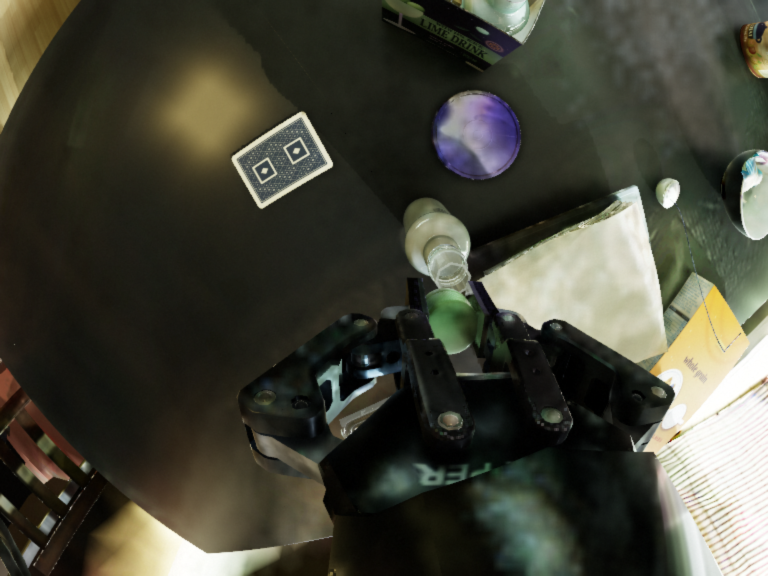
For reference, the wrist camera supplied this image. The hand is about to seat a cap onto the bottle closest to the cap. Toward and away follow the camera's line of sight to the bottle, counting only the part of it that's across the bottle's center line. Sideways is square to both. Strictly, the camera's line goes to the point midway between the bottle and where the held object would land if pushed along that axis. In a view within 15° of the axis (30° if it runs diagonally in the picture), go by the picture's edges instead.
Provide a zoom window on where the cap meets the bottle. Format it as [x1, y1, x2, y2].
[360, 220, 510, 370]
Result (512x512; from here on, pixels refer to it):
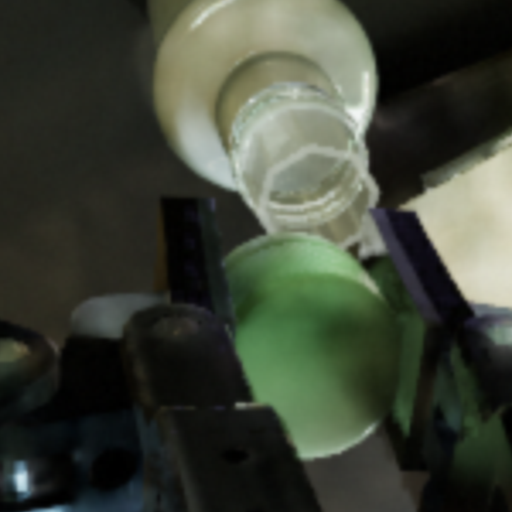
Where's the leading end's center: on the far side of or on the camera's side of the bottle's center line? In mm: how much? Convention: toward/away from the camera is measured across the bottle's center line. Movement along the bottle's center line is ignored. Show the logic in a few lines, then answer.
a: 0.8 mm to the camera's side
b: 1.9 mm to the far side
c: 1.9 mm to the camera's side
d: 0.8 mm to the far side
Leading end at (285, 316), bottle at (318, 203)
Gap along the axis ≈ 28.7 mm
Pushed straight on, it lands at (261, 235)
Its miss has a component of 10.7 px away from the camera
Scale that way ≈ 5.58 px/mm
Offset = 10.7 / 5.58 = 1.9 mm
Answer: b
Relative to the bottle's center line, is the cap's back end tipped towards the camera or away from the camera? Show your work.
If it were straight, the cap would be seen about 29° from end-on
It's seen about 19° from end-on
Its back end leans 29 - 19 = 10° towards the camera, so its leading end points away from the camera
Answer: towards
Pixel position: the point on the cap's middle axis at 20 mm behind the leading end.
(308, 363)
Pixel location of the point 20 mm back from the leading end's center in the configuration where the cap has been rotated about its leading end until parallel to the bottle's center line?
(306, 387)
